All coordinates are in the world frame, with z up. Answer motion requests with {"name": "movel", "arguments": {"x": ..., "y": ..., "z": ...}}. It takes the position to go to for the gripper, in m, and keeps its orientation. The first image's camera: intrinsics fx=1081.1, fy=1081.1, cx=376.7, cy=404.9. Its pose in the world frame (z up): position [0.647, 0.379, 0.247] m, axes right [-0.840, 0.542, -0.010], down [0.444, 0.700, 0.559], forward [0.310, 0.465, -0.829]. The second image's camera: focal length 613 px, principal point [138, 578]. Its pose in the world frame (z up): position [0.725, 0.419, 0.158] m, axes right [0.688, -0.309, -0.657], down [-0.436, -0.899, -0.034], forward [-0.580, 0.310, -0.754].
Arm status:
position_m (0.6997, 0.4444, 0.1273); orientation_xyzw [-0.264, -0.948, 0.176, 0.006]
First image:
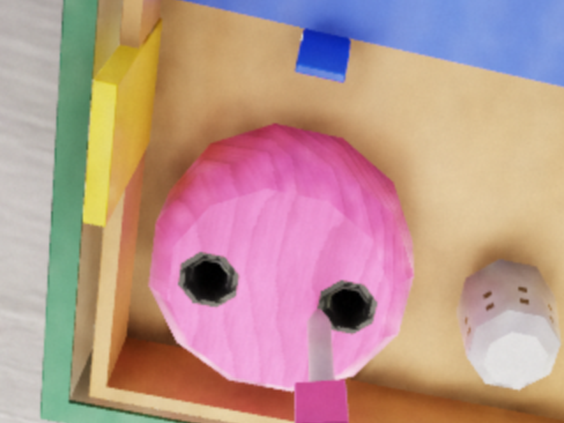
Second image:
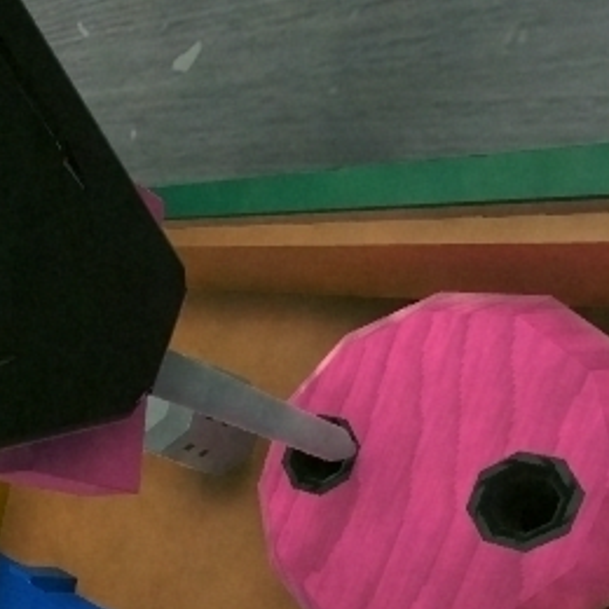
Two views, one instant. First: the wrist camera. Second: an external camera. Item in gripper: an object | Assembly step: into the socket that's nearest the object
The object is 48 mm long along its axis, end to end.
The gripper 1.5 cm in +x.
{"name": "movel", "arguments": {"x": 0.7147, "y": 0.4444, "z": 0.1273}}
